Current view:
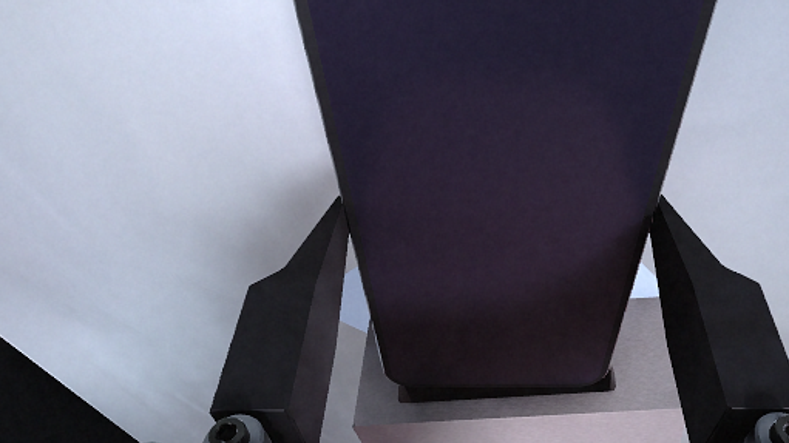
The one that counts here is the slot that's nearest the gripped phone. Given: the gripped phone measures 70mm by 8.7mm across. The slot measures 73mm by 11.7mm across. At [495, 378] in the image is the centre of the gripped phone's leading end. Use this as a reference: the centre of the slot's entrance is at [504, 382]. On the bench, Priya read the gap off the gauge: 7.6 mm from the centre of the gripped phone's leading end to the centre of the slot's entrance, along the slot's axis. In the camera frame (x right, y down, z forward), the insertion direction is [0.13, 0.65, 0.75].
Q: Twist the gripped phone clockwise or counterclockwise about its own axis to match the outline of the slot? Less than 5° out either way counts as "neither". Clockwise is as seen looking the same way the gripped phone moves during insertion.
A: neither
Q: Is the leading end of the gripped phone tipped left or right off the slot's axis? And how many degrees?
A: Left, 7°
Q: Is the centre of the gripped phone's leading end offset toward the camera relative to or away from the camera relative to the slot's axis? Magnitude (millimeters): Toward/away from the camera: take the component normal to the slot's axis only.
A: Toward, 2.4 mm
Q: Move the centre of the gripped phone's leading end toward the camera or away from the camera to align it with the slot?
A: Away
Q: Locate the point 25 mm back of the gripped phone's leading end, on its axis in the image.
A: [496, 333]
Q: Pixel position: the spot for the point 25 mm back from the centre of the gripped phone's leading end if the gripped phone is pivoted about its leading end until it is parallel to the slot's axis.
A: [485, 333]
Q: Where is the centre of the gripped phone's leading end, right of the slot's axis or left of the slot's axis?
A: Left
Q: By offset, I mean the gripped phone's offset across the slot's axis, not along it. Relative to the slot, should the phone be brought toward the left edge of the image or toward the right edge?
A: It should be brought toward the right edge.
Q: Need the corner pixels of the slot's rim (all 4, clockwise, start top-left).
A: [400, 374], [612, 360], [617, 391], [396, 403]
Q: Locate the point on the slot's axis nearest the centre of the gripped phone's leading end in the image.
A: [502, 370]
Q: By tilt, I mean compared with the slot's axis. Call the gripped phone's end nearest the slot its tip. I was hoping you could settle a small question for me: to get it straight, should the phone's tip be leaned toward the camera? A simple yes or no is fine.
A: Yes
